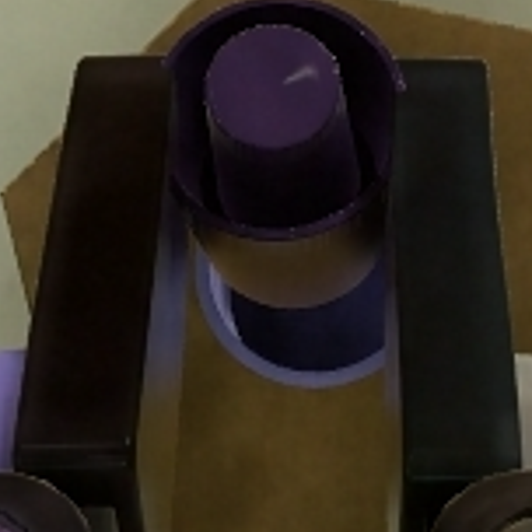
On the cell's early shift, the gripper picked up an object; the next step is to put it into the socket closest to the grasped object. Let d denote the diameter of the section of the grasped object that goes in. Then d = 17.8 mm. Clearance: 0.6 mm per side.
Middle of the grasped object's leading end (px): (294, 216)
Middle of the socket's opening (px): (315, 264)
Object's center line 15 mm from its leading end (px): (283, 153)
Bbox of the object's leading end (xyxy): [198, 126, 391, 310]
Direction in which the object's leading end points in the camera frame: [0.03, 0.40, 0.92]
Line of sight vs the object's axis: 19 degrees
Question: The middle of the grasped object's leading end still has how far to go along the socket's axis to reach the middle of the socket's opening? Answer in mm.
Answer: Unclear from nearly end-on: about 11 to 28 mm. A look from the side would settle it.
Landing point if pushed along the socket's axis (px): (306, 247)
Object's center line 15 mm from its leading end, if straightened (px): (280, 179)
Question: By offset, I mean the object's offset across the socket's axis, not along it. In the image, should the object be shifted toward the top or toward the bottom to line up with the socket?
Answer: Toward the bottom
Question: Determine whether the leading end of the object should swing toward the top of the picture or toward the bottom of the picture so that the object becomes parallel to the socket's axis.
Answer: Up
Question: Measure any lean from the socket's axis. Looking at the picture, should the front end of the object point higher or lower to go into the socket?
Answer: higher
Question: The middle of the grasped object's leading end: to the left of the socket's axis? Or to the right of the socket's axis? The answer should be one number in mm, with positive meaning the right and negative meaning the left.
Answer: -1
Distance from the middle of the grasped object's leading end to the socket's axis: 2 mm
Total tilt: 8 degrees
